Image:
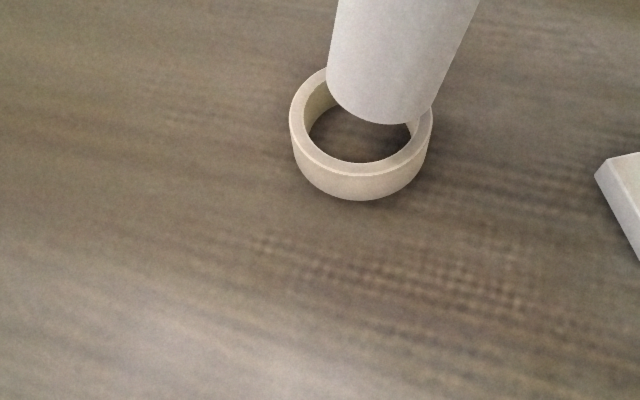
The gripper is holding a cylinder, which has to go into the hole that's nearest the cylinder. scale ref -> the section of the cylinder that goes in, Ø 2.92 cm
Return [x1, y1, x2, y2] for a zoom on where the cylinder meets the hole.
[250, 0, 490, 240]
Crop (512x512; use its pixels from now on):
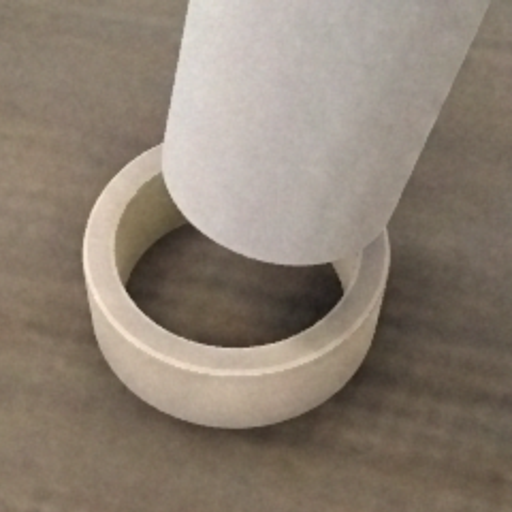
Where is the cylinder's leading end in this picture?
x=279, y=172
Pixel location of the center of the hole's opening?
x=235, y=240
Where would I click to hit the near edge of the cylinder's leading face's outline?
x=276, y=265
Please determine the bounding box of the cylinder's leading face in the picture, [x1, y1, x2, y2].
[161, 87, 395, 266]
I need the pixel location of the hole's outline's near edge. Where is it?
x=227, y=346
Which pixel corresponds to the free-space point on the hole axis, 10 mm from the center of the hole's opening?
x=237, y=192
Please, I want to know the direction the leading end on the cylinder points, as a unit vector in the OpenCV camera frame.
[-0.12, 0.50, 0.85]
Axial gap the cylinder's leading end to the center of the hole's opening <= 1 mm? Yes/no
no
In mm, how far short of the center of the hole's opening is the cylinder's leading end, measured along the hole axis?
13.5 mm
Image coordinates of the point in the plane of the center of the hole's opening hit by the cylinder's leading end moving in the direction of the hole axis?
x=273, y=239
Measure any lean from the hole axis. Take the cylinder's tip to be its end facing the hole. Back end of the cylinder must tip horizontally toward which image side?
Left
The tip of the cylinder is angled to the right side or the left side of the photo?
It is angled to the left side.
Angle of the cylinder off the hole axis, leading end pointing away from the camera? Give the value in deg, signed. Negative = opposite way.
-4.1
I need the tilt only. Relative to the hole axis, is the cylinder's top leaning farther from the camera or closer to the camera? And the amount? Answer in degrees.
4.1° farther
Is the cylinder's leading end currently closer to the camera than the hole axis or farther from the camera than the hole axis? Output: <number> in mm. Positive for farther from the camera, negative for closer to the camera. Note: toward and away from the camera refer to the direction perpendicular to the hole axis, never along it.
0.5
